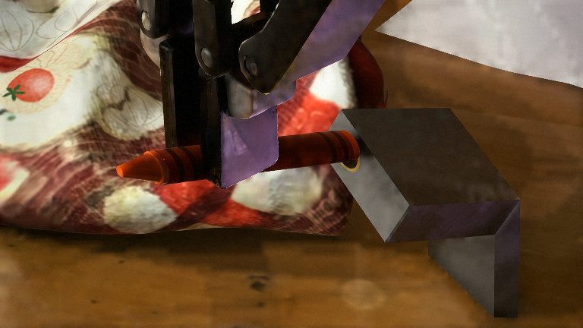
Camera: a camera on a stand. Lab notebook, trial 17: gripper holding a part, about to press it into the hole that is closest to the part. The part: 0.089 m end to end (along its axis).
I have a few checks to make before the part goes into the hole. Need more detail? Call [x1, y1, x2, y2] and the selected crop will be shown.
[250, 70, 410, 230]
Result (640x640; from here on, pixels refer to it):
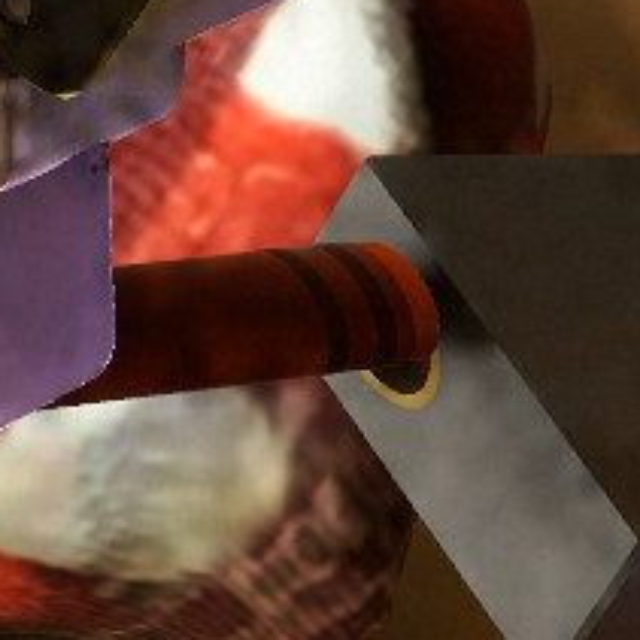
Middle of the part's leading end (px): (399, 299)
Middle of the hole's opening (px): (384, 326)
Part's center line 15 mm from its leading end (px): (260, 315)
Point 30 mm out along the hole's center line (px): (85, 336)
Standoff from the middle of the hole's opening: 2.9 mm
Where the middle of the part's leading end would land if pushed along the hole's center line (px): (428, 299)
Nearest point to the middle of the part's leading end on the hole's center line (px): (356, 327)
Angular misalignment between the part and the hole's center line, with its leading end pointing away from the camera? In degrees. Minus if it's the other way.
4
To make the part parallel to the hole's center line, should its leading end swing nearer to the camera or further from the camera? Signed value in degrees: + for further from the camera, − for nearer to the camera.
-4
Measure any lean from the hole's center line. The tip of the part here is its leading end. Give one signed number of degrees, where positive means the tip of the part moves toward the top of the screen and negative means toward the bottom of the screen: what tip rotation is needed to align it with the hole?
-3
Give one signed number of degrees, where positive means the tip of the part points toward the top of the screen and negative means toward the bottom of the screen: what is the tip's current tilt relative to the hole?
3
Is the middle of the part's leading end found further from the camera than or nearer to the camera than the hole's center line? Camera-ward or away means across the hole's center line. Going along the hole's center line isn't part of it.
Nearer
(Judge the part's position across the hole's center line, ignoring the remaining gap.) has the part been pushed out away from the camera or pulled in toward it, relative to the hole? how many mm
pulled in toward the camera, 5.1 mm
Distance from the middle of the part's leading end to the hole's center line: 5.5 mm
